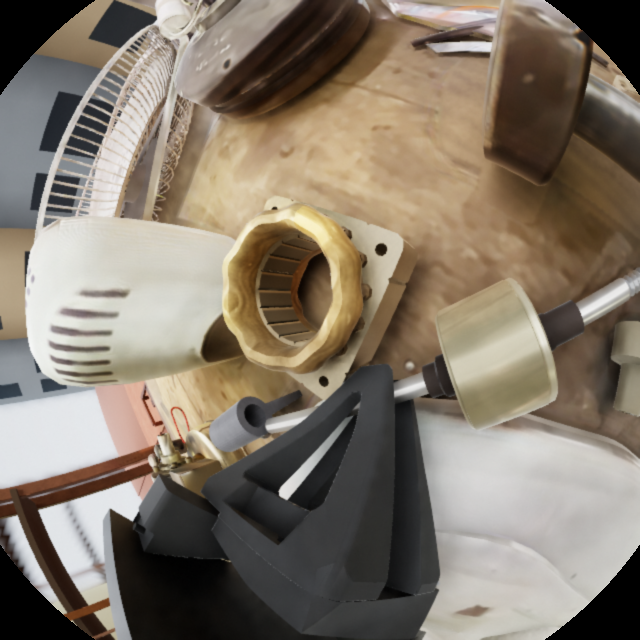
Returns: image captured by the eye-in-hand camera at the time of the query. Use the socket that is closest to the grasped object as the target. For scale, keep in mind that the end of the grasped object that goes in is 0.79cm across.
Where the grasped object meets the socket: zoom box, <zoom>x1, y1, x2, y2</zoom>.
<zoom>210, 370, 310, 470</zoom>
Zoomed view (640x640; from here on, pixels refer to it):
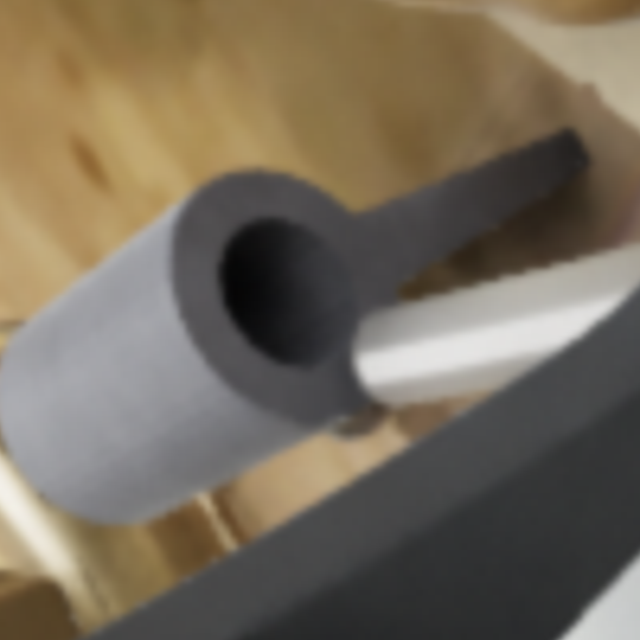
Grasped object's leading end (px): (382, 359)
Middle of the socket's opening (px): (290, 292)
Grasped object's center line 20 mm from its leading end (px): (558, 320)
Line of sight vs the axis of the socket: 39°
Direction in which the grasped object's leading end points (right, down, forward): [-0.76, 0.40, 0.51]
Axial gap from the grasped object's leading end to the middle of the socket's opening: 1 mm
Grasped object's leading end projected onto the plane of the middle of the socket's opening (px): (373, 364)
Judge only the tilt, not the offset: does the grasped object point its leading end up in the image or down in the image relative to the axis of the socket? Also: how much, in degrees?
Up, 11°
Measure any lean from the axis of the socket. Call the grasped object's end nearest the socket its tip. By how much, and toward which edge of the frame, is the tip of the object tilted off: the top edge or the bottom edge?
11° toward the top edge
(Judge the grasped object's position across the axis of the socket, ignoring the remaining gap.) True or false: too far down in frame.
True
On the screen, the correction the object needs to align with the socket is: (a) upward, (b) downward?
(a) upward
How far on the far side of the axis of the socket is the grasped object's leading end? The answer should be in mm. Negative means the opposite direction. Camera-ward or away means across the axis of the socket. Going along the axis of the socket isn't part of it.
3
